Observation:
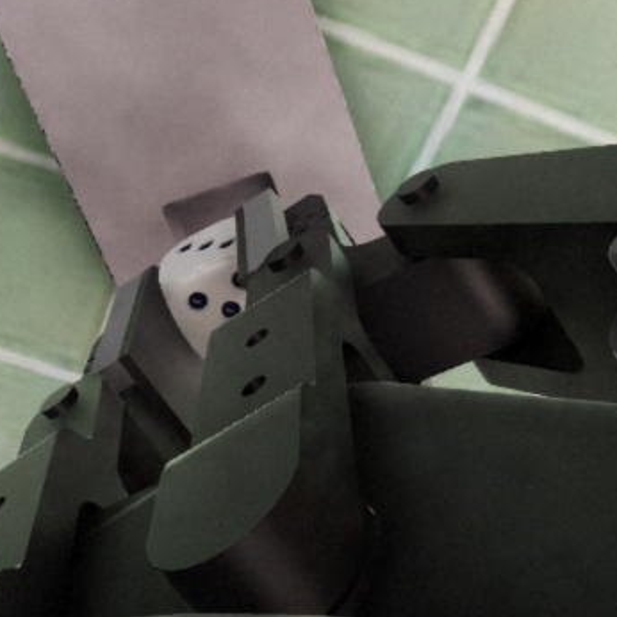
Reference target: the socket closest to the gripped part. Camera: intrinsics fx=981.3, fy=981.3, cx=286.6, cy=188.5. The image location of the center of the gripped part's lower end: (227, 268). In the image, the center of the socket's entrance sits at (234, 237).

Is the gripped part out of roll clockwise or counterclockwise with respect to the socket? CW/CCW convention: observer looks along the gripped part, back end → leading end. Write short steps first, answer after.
Across its leading end, its midline runs from (183, 290) to (272, 246)
Matched to the socket, that would run from (180, 285) to (275, 251)
So it's rolled about 7° counterclockwise
=> Counterclockwise

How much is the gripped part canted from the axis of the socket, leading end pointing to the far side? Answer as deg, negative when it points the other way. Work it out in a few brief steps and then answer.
Leading end at (227, 268)
10 mm back along its center line: (229, 291)
If it were straight, that would be at (226, 295)
The difference has a component of 4.4 px to the near side
At about 5.41 px/mm, that's 4.4 / 5.41 = 0.8 mm
Its back end leans asin(0.8 / 10) = 5° that way, so its leading end points to the far side
=> +5

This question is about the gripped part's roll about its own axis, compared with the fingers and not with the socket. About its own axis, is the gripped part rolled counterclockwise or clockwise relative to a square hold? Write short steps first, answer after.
Across its leading end, its midline runs from (183, 290) to (272, 246)
Square in the fingers, that would run from (186, 295) to (269, 241)
So it's rolled about 7° clockwise
=> Clockwise

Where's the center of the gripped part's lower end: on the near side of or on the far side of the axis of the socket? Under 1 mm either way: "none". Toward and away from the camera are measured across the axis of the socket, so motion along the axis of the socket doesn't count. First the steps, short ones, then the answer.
Leading end at (227, 268), socket at (234, 237)
Gap along the axis ≈ 22.3 mm
Pushed straight in, it lands at (231, 217)
Its miss has a component of 19.8 px to the near side
Scale that way ≈ 4.66 px/mm
Offset = 19.8 / 4.66 = 4.2 mm
=> Near side

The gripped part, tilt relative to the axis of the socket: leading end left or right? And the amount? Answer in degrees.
Left, 3°
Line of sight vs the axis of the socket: 25°
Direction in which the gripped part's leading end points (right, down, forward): [-0.08, -0.30, 0.95]
